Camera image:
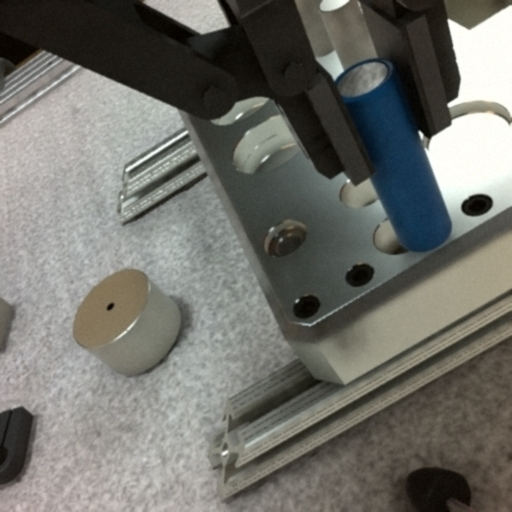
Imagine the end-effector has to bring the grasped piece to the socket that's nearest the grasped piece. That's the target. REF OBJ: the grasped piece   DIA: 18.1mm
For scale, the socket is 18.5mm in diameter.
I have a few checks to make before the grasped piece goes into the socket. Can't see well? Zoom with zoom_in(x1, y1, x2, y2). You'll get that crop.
zoom_in(262, 40, 512, 290)
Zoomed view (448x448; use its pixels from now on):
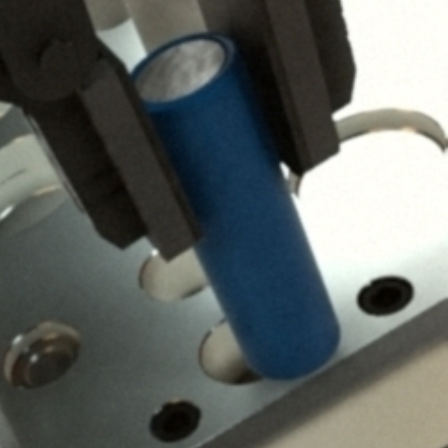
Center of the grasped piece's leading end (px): x=292, y=344
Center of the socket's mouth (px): x=247, y=345
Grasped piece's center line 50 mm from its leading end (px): x=207, y=140
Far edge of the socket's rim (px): x=235, y=314
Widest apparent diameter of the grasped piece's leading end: 101 px
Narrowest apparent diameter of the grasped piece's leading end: 70 px
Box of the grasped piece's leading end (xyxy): [244, 307, 342, 382]
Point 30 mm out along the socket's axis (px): x=199, y=237
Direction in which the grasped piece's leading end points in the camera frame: [0.45, 0.61, 0.65]
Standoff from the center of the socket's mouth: 2 mm
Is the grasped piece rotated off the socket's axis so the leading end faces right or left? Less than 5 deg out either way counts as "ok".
ok
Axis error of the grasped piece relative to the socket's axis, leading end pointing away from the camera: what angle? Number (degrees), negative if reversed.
0
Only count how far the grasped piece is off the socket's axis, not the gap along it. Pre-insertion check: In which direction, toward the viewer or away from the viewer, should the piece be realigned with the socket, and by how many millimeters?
Away from the viewer, 6 mm
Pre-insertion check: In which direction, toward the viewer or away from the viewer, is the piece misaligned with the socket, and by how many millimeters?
Toward the viewer, 6 mm
